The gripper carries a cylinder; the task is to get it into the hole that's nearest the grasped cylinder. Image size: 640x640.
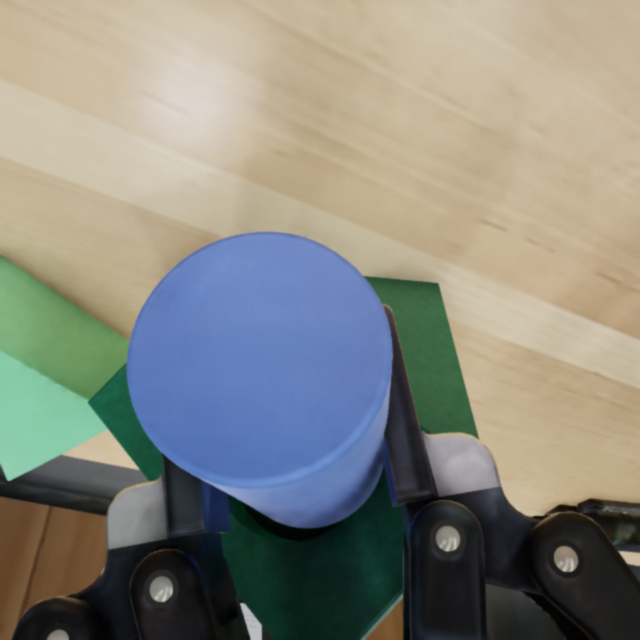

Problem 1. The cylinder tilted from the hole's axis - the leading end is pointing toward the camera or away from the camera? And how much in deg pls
Away, 8 deg

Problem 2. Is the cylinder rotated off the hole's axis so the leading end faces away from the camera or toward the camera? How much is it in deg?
Away, 8 deg

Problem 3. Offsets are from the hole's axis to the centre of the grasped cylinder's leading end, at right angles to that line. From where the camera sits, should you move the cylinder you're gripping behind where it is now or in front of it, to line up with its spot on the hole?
Behind

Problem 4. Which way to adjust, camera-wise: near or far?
Far.

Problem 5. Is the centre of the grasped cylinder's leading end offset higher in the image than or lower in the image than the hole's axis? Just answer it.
Higher

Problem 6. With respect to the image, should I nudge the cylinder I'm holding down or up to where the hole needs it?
down

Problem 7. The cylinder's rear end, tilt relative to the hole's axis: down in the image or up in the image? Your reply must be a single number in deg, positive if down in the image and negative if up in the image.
-8

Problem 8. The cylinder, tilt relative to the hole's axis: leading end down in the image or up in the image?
Down
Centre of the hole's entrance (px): (289,455)
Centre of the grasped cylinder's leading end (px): (308,447)
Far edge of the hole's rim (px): (221,426)
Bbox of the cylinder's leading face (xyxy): [233, 373, 384, 528]
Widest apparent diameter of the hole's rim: 167 px
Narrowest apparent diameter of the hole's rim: 153 px
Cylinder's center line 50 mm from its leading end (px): (283,389)
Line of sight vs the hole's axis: 19 deg
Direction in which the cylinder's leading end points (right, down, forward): [0.07, 0.40, 0.91]
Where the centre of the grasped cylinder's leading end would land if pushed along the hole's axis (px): (316,450)
